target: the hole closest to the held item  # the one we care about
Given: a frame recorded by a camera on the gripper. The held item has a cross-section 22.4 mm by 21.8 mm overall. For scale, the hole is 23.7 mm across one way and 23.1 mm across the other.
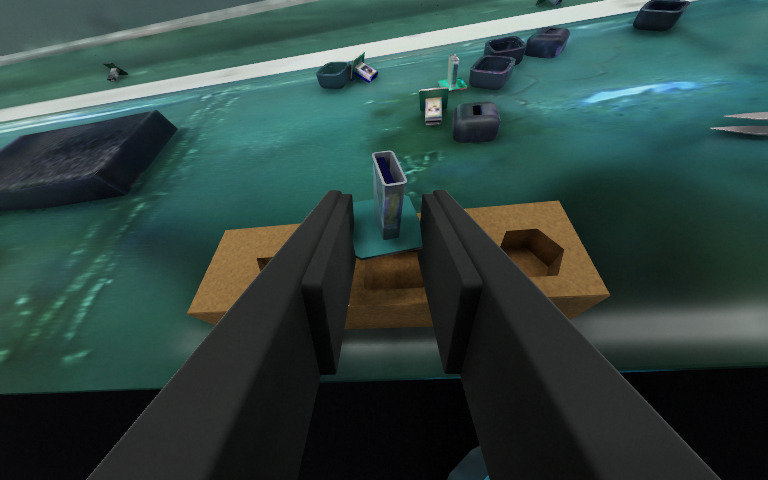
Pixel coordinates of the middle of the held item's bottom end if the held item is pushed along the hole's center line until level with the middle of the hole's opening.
(392,261)

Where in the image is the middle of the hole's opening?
(394,260)

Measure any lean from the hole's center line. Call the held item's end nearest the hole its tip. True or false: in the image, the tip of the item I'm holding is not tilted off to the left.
False

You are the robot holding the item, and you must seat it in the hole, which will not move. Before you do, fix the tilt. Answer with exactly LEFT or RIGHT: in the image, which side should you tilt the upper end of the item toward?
LEFT

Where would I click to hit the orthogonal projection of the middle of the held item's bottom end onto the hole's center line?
(386,227)

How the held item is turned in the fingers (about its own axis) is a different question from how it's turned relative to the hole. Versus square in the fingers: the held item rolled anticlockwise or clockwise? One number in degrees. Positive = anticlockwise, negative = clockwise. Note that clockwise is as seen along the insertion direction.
14

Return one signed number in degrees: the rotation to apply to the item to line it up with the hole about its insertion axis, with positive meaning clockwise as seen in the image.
15

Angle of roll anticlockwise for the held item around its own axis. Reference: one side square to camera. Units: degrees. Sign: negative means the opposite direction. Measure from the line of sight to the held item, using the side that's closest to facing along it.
16

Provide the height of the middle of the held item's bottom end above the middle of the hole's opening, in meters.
0.0218

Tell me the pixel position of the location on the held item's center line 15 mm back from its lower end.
(386,191)

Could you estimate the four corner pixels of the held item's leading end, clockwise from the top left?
(345,208), (406,199), (429,249), (357,264)

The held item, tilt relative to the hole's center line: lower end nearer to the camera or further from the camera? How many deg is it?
2 degrees nearer
